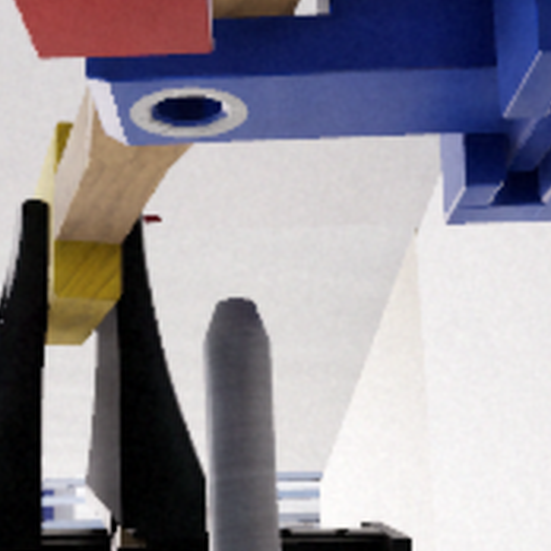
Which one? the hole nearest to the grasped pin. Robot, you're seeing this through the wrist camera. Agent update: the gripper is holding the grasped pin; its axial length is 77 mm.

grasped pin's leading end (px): (235, 301)
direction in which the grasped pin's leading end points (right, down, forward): [-0.03, -0.98, 0.17]
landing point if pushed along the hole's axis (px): (227, 89)
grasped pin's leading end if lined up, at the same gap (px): (194, 315)
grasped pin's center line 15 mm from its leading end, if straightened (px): (239, 428)

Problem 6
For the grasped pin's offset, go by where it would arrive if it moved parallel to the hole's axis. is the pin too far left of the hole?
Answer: no

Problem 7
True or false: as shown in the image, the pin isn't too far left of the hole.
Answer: True

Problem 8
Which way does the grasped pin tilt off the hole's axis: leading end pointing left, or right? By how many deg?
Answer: 0.1 degrees left

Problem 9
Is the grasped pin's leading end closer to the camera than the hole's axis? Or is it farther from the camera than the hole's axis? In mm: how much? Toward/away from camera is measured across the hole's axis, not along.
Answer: 6 mm closer
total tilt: 0.3 degrees
